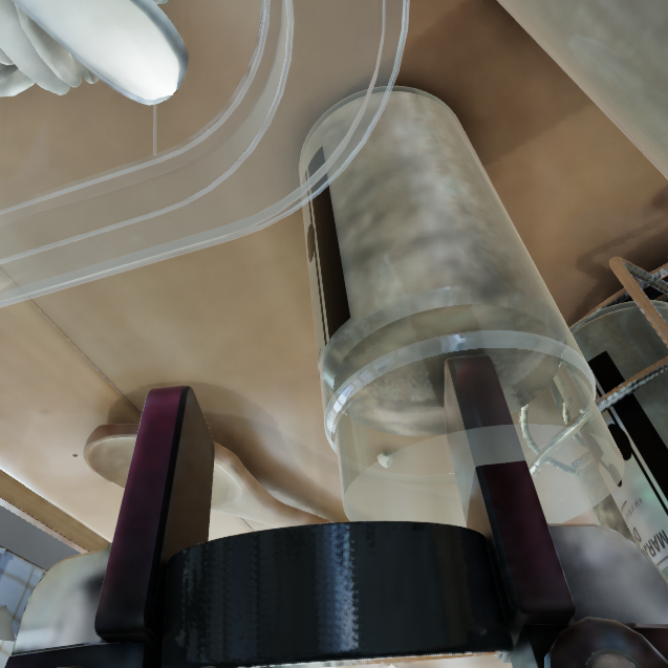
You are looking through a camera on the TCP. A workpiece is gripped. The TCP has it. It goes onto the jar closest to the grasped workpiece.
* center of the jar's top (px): (479, 496)
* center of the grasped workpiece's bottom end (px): (325, 556)
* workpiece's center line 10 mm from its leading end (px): (333, 641)
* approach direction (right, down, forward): [-0.04, -0.69, 0.73]
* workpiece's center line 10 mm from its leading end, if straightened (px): (333, 639)
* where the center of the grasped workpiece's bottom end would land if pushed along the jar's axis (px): (322, 517)

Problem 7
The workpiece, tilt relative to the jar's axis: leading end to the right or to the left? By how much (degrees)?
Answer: right, 1 deg

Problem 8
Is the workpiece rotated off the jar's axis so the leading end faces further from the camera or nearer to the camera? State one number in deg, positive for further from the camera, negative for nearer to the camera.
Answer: -10

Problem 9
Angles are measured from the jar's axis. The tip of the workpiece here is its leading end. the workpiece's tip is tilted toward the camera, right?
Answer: yes

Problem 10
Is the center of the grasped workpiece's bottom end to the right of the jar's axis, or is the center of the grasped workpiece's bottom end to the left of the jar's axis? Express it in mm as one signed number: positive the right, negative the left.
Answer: -23.0

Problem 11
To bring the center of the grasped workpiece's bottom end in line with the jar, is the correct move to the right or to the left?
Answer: right
